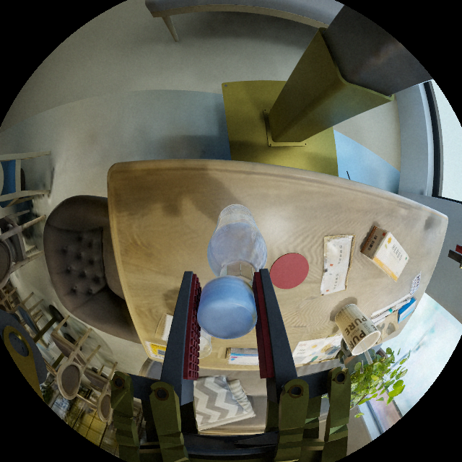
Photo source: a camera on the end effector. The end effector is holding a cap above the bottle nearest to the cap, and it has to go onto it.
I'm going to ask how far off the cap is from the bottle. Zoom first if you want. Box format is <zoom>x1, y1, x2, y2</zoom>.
<zoom>160, 240, 260, 340</zoom>
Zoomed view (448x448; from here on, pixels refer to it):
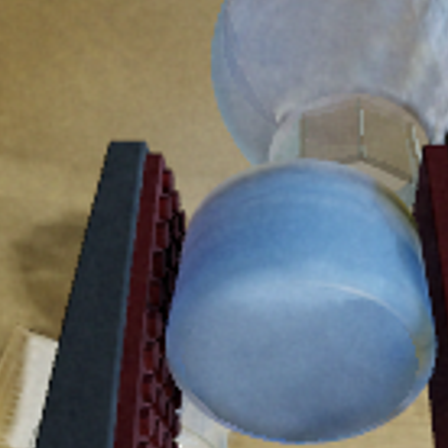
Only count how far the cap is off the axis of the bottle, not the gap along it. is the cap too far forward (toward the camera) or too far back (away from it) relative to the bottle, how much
too far forward, 6 mm
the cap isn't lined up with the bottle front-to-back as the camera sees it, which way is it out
forward, toward the camera
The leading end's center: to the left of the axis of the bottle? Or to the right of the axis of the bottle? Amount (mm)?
7 mm left
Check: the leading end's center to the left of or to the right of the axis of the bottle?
left
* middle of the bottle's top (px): (351, 225)
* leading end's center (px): (302, 253)
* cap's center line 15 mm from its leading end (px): (301, 327)
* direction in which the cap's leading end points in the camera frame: [0.00, -0.28, 0.96]
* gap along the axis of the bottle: 14 mm
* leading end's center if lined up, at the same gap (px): (354, 284)
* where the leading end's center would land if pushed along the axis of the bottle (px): (305, 195)
